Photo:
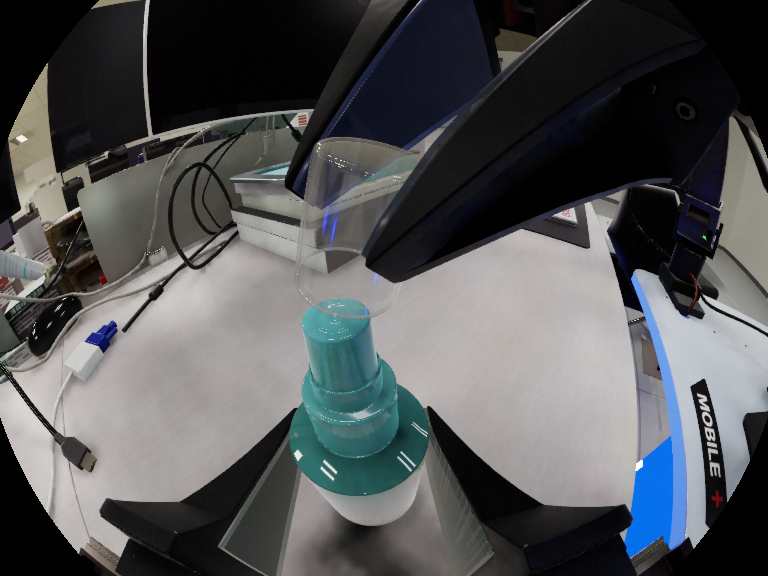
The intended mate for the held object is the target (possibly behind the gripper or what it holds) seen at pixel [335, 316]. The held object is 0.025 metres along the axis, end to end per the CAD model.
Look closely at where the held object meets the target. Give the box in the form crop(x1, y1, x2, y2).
crop(220, 80, 480, 340)
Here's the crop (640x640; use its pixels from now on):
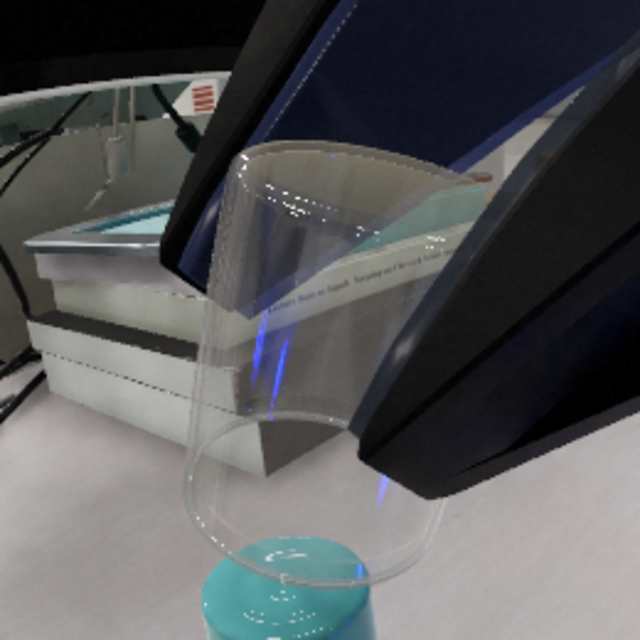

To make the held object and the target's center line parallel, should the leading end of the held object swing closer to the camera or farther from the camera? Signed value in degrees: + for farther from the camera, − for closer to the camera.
-11

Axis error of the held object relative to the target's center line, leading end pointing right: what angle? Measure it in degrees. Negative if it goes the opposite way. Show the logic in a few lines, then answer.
Leading end at [312, 491]
20 mm back along its center line: [369, 256]
If it were straight, that would be at [289, 238]
The difference has a component of 73.2 px right
At about 15.29 px/mm, that's 73.2 / 15.29 = 4.8 mm
Its top leans asin(4.8 / 20) = 14° that way, so its leading end points left
Final answer: -14

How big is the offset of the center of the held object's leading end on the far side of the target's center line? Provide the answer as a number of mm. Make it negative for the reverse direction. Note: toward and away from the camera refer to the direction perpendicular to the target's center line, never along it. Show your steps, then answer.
Leading end at [312, 491], target at [283, 582]
Gap along the axis ≈ 7.4 mm
Pushed straight on, it lands at [320, 565]
Its miss has a component of 12.0 px farther from the camera
Scale that way ≈ 7.28 px/mm
Offset = 12.0 / 7.28 = 1.6 mm
Final answer: +1.6

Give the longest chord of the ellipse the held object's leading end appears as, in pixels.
258

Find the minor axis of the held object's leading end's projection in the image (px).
169

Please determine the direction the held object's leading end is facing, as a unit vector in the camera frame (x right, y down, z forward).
[-0.25, 0.73, 0.64]

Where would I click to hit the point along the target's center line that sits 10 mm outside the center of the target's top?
[268, 478]
